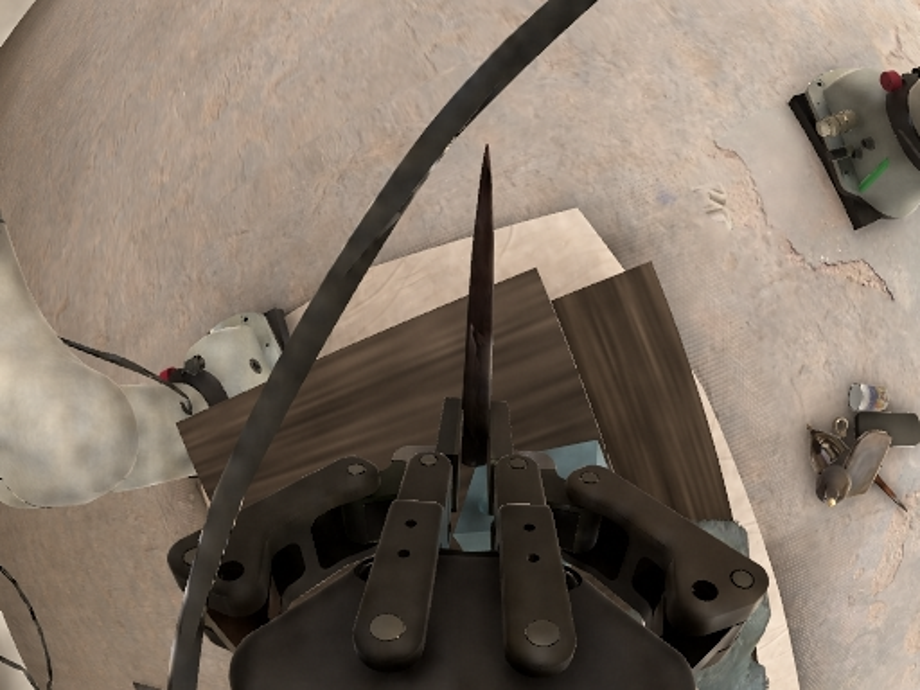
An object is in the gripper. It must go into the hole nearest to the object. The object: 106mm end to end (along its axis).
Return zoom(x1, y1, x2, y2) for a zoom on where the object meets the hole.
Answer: zoom(340, 310, 580, 550)
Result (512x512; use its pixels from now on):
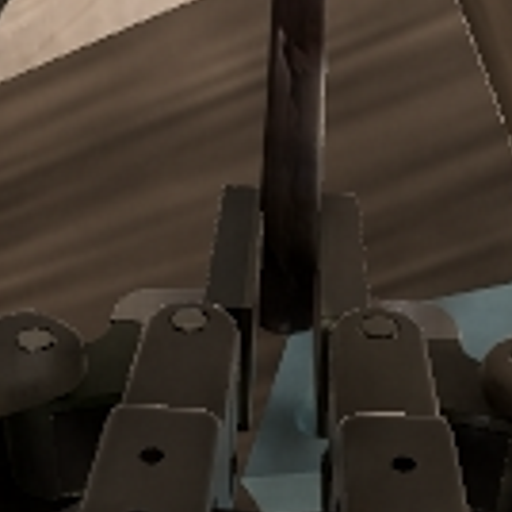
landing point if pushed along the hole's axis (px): (333, 403)
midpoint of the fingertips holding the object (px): (287, 243)
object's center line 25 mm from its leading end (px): (291, 190)
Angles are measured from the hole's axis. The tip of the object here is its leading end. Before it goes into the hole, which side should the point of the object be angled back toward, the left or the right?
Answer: It should be angled back toward the right.
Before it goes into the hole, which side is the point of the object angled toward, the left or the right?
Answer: It's angled toward the left.
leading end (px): (284, 317)
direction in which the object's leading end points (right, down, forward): [-0.03, 0.91, 0.41]
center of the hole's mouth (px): (333, 403)
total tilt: 26 degrees
